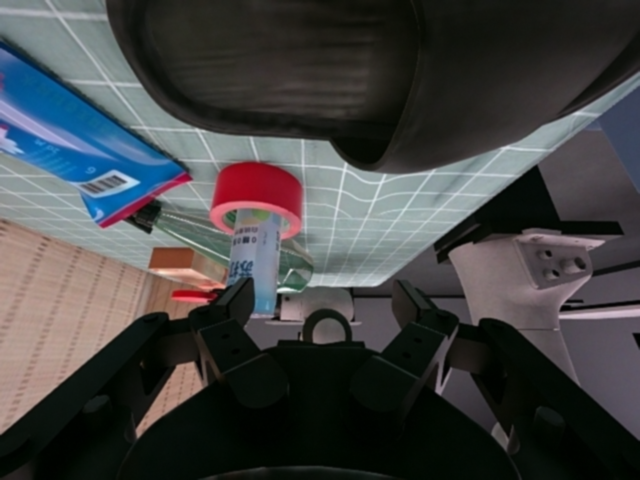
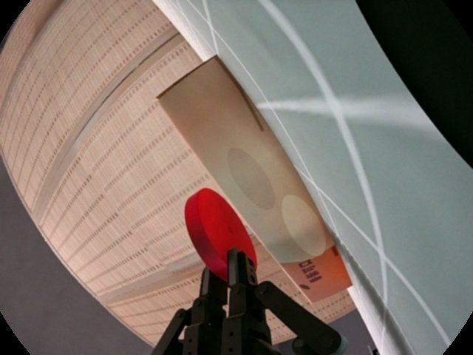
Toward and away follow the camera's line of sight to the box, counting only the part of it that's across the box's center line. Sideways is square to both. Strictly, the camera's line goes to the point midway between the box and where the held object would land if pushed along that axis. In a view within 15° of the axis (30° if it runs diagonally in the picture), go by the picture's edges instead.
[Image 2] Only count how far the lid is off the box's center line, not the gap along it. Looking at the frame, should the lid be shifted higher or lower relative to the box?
Higher
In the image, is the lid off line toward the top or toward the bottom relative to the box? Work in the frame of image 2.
Toward the bottom
